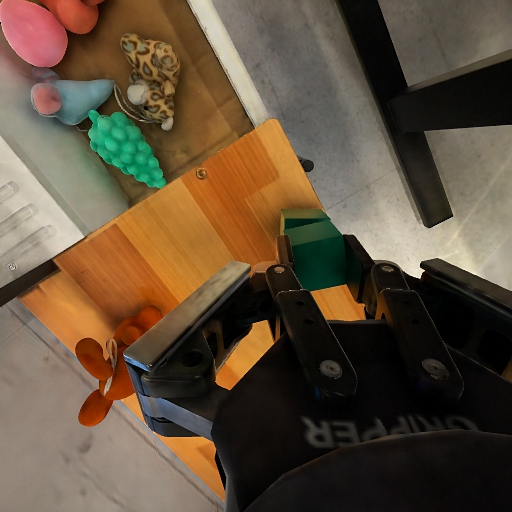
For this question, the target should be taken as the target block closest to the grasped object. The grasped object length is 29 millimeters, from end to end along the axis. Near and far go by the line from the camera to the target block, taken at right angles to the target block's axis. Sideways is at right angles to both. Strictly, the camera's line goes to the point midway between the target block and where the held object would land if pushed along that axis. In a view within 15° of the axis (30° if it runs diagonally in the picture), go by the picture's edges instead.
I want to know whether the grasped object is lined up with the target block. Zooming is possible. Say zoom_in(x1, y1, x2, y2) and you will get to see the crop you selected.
zoom_in(270, 200, 370, 300)
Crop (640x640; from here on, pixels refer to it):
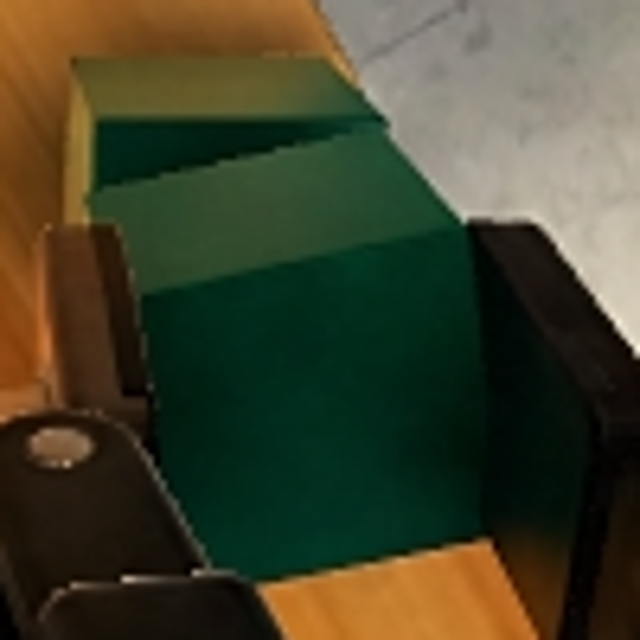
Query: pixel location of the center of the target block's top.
(232, 261)
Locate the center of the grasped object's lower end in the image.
(254, 298)
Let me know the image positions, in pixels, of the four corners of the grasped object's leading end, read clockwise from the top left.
(80, 192), (383, 124), (421, 400), (135, 459)
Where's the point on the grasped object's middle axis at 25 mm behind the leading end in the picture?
(305, 403)
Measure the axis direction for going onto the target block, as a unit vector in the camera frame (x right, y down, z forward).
[0.00, -0.37, 0.93]
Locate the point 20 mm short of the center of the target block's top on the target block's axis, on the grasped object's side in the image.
(268, 332)
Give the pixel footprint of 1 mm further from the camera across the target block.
9.3
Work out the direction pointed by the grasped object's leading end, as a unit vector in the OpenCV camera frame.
[0.00, -0.39, 0.92]
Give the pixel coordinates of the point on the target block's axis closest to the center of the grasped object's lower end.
(244, 285)
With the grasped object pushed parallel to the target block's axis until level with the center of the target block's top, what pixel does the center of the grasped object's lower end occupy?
(242, 274)
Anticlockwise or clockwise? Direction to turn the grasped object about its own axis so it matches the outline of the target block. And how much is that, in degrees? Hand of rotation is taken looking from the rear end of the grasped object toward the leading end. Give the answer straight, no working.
clockwise, 13°
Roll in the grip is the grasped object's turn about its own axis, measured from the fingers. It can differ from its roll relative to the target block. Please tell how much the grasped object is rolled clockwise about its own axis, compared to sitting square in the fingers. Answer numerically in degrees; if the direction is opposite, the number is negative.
-12
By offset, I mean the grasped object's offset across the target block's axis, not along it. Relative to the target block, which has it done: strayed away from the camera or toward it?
away
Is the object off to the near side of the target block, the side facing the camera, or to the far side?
far
